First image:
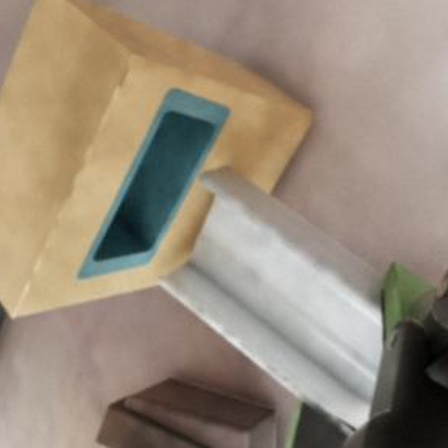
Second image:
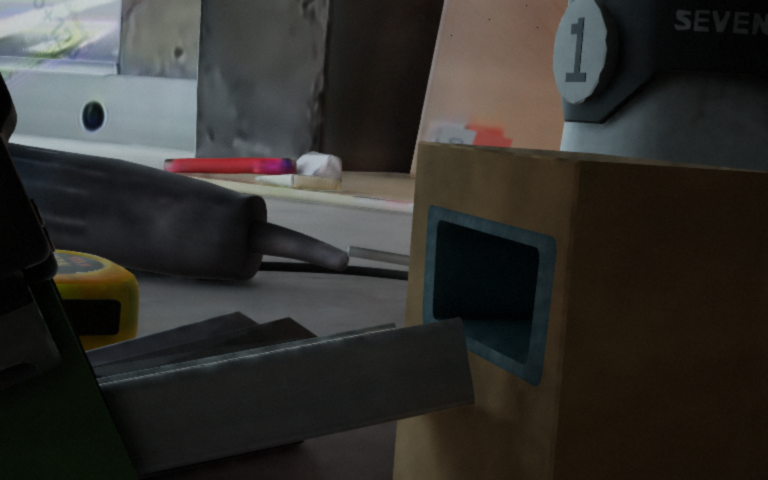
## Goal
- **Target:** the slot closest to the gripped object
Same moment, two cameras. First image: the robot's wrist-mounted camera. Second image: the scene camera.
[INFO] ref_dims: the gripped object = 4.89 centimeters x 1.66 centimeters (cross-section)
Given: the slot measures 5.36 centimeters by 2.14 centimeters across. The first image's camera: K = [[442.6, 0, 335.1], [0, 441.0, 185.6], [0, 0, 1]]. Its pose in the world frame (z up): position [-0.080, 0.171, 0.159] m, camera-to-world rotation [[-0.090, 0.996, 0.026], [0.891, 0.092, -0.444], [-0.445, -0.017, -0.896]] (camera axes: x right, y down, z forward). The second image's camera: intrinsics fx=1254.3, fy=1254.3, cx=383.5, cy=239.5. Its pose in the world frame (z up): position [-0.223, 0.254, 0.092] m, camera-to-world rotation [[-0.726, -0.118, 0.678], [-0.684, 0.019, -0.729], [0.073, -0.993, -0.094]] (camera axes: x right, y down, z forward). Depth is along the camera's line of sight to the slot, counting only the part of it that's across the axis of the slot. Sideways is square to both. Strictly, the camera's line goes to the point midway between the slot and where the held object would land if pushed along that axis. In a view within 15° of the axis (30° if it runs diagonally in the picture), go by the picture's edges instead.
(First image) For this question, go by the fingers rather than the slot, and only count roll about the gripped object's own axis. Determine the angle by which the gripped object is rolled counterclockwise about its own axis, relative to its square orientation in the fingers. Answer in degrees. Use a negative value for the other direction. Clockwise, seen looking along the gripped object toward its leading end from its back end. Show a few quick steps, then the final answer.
Across its leading end, its midline runs from (172, 273) to (216, 166)
Square in the fingers, that would run from (163, 277) to (225, 164)
So it's rolled about 11° counterclockwise
Answer: +11
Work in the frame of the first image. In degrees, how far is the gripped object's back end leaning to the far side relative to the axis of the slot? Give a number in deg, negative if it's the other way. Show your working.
If it were straight, the gripped object would be seen about 58° from end-on
It's seen about 68° from end-on
Its back end leans 68 - 58 = 10° to the far side, so its leading end points to the near side
Answer: +10
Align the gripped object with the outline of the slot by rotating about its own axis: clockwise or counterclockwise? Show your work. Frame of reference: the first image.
Across its leading end, its midline runs from (172, 273) to (216, 166)
Matched to the slot, that would run from (162, 278) to (225, 164)
So it's rolled about 12° counterclockwise
Answer: clockwise
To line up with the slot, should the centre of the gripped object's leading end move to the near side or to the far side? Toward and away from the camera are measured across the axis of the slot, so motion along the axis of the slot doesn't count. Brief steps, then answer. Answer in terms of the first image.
The first image: leading end at (192, 223), slot at (157, 190)
The second image: leading end at (430, 360), slot at (479, 286)
Let g be the gap along the axis, d the offset away from the first image's camera, and s the offset downward in the first image
s ≈ -0.4 mm
In the first image it looks 16.3 mm out along the axis: 0.79 g + 0.61 d = 16.3
In the second image it looks 15.4 mm across the axis (down is positive): 0.76 d - 0.65 s = 15.4
Solving: g = 5.3 mm, d = 19.9 mm
Answer: near side
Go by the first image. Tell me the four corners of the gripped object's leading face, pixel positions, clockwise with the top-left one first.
(199, 172), (232, 161), (187, 263), (155, 283)
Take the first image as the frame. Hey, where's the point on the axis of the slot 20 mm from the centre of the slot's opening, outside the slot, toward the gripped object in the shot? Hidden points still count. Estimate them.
(196, 229)
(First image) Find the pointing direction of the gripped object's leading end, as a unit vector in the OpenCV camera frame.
[-0.81, -0.56, 0.18]
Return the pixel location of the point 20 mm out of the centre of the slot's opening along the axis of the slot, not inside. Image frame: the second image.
(382, 283)
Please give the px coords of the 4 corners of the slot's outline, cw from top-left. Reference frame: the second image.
(438, 218), (539, 248), (529, 368), (430, 316)
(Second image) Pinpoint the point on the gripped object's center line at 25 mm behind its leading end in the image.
(312, 383)
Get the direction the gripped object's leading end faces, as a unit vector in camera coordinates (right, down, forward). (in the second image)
[0.95, -0.16, 0.28]
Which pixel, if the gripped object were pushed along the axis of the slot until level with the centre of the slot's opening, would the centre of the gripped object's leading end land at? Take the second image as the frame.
(454, 360)
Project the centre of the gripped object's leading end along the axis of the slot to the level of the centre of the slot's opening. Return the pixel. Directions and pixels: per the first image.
(183, 214)
